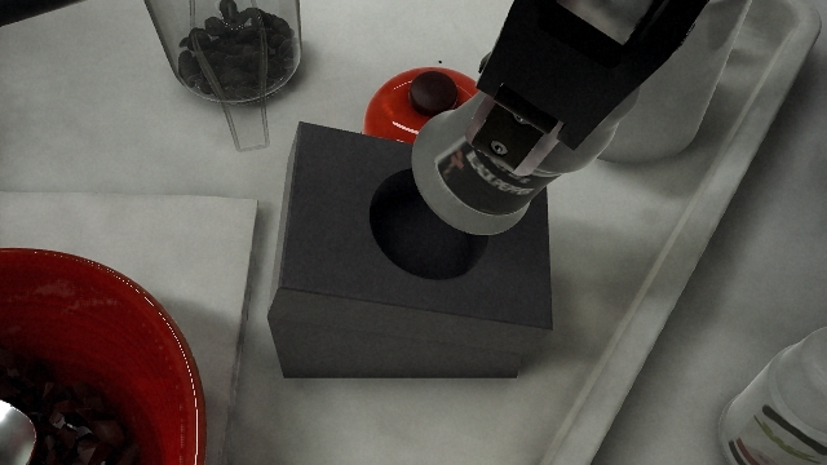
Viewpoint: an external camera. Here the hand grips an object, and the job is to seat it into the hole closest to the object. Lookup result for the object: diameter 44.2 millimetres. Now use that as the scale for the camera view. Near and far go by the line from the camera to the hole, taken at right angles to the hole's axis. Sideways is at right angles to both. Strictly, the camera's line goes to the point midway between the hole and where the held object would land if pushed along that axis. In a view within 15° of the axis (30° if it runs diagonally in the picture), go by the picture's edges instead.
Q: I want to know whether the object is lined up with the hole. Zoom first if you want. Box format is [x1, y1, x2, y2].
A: [300, 70, 600, 370]
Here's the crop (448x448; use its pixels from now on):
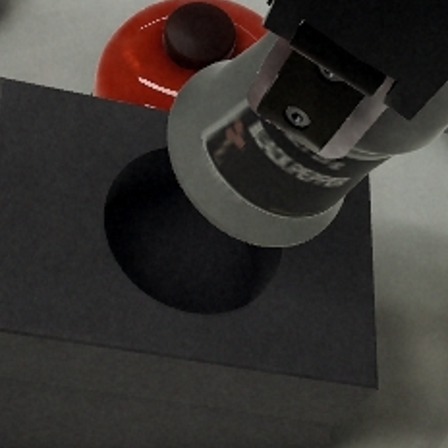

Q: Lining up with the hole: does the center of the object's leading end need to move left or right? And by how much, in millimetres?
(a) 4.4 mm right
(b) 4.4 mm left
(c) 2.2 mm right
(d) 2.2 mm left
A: d

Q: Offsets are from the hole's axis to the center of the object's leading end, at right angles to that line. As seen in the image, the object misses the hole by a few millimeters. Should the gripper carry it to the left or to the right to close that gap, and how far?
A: To the left, 2.2 mm

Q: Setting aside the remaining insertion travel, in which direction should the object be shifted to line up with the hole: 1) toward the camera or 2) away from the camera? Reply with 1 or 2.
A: 1

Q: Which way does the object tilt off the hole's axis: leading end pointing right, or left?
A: Left

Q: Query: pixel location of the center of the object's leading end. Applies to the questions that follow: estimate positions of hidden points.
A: (256, 154)

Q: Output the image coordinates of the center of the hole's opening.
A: (194, 227)

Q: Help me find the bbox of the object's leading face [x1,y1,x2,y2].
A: [165, 64, 341, 248]

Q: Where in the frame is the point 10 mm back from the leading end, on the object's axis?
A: (278, 136)

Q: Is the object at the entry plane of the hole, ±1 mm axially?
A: No

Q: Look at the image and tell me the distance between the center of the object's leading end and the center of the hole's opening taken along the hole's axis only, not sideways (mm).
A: 34.4 mm

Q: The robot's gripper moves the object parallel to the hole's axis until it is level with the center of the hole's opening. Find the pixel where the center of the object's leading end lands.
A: (207, 224)
